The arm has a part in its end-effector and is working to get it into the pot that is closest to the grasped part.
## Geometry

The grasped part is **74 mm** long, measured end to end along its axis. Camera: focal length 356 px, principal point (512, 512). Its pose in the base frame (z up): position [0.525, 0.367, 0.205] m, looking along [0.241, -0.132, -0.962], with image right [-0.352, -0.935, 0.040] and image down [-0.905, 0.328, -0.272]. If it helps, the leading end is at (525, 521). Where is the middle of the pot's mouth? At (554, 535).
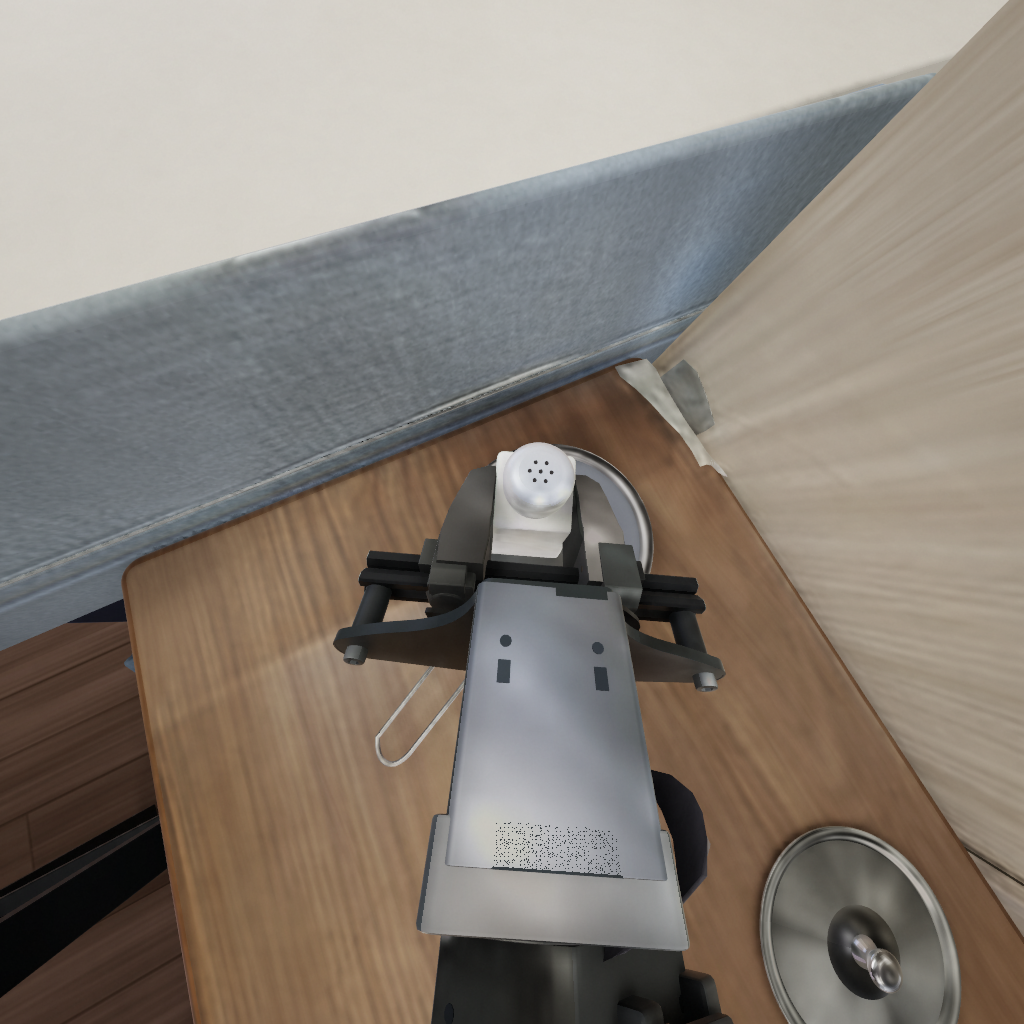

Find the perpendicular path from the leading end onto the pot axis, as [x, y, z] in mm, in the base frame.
[-10.6, -11.8, 0.0]
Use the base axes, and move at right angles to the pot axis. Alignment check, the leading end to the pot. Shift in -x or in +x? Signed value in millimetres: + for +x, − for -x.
-10.6
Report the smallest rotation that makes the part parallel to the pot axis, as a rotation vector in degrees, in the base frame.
[2, 2, 0]
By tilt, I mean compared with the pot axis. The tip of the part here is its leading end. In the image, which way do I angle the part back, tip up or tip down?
Tip down
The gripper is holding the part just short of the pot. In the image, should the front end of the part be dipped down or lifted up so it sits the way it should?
down
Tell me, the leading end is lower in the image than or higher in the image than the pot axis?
higher
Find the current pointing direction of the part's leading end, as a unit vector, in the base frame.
[0.04, -0.03, -1.00]
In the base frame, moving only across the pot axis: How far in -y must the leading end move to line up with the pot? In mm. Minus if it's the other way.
+11.8
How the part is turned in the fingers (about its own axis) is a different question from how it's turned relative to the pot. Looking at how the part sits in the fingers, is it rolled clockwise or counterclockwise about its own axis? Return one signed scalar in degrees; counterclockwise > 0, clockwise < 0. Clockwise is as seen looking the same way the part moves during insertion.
0
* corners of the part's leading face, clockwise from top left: (493, 486), (560, 491), (557, 558), (488, 553)
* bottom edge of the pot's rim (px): (557, 633)
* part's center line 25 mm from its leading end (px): (528, 510)
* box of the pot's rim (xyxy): [460, 449, 646, 633]
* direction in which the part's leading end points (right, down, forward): [-0.02, 0.23, 0.97]
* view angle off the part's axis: 12 degrees
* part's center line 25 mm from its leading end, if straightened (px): (529, 507)
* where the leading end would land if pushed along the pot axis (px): (524, 523)
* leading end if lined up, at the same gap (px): (555, 533)
